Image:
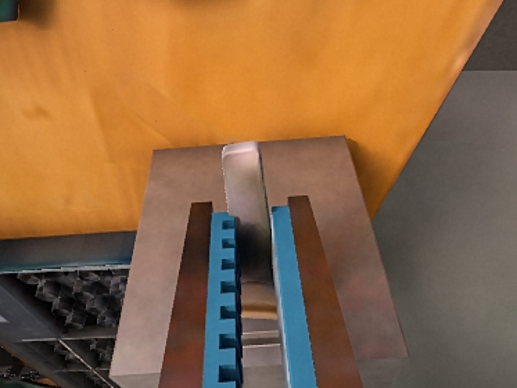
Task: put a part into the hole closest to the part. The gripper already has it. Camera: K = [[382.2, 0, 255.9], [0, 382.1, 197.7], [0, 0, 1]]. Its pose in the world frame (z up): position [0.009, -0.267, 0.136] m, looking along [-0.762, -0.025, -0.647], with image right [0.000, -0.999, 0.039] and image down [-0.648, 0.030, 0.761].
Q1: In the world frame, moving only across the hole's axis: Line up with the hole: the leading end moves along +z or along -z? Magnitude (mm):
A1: +z, 5.3 mm
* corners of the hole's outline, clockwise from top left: (217, 335), (307, 329), (309, 341), (217, 347)

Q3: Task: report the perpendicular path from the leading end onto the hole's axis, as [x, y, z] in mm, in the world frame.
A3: [0.0, 0.0, 5.3]
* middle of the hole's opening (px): (262, 338)
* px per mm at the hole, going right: 3.9

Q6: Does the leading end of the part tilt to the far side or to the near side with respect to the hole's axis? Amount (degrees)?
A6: far side, 1 degree
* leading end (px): (261, 315)

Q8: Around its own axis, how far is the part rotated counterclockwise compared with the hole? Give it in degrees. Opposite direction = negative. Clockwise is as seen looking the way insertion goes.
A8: -6

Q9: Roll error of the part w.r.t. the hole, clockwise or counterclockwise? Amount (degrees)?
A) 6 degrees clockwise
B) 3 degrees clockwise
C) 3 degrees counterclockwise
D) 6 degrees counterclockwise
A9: A
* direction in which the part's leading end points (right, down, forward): [0.05, 0.63, 0.77]

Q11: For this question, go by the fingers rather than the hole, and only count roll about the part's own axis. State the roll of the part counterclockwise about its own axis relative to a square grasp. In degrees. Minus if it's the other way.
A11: -6
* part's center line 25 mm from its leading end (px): (257, 268)

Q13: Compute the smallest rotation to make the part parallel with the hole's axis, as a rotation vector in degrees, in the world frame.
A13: [0, 1, 1]
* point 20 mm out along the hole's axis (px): (258, 304)
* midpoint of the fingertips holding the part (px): (252, 235)

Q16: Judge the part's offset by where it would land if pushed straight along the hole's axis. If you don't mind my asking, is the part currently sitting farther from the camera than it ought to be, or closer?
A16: farther

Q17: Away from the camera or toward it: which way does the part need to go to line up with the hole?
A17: toward
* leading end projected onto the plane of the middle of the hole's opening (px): (261, 318)
